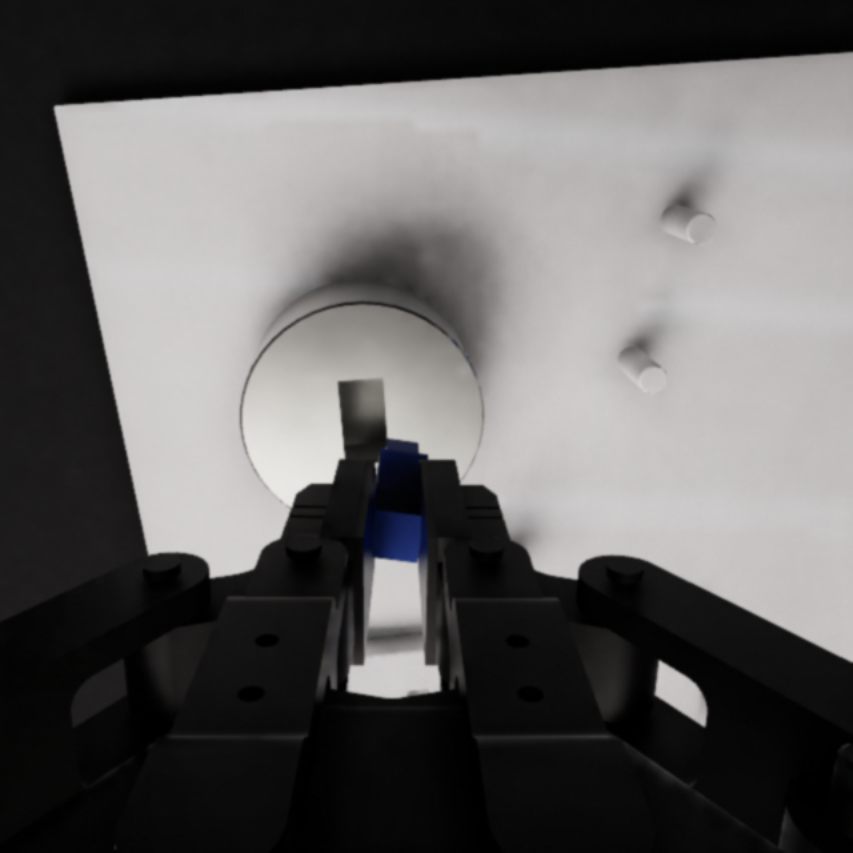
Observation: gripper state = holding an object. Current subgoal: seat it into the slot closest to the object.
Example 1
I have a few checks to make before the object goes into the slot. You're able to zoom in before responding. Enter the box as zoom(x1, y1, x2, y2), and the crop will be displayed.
zoom(260, 340, 540, 620)
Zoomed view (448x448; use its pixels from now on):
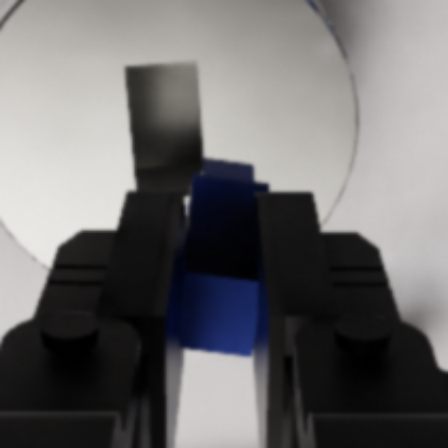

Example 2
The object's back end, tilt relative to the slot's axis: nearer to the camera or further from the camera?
nearer

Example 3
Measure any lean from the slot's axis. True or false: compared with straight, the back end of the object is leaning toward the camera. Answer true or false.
true

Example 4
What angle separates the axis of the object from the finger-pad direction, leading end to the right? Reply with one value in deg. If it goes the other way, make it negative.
-1

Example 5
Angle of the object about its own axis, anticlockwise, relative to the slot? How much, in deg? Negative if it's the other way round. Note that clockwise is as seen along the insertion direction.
-12

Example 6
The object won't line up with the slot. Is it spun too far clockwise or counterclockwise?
It's spun 12° too far clockwise.

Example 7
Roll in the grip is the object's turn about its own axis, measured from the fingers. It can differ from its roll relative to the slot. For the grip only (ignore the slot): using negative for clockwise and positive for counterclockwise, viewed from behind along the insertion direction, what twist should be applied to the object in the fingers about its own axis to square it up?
8°

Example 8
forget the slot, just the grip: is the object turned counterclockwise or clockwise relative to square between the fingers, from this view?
clockwise

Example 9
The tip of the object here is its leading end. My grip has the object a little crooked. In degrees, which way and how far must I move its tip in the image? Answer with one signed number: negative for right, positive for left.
3°
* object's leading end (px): (218, 224)
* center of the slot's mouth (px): (166, 132)
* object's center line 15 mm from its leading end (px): (218, 273)
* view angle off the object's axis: 23°
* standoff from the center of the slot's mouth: 34.8 mm
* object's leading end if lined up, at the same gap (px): (173, 226)
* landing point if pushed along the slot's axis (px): (204, 131)
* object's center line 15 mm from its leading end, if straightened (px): (226, 276)
